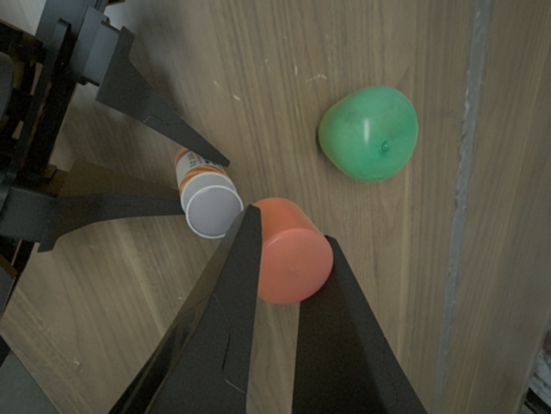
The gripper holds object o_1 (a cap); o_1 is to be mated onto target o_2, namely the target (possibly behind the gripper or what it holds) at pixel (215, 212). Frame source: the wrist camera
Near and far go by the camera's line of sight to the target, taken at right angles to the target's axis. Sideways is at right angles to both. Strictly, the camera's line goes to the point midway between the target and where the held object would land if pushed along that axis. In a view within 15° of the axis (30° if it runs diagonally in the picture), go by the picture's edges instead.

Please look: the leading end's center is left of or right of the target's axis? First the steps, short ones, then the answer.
Leading end at (271, 231), target at (215, 212)
Gap along the axis ≈ 25.5 mm
Pushed straight on, it lands at (253, 206)
Its miss has a component of 35.6 px right
Scale that way ≈ 2.31 px/mm
Offset = 35.6 / 2.31 = 15.4 mm
Answer: right
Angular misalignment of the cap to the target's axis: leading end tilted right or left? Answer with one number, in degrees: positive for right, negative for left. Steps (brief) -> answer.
Leading end at (271, 231)
20 mm back along its center line: (288, 261)
If it were straight, that would be at (291, 259)
The difference has a component of 4.0 px left
At about 3.2 px/mm, that's 4.0 / 3.2 = 1.2 mm
Its tail end leans asin(1.2 / 20) = 3° that way, so its leading end points right
Answer: 3
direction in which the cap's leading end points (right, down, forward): [-0.28, -0.39, 0.88]
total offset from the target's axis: 16.6 mm
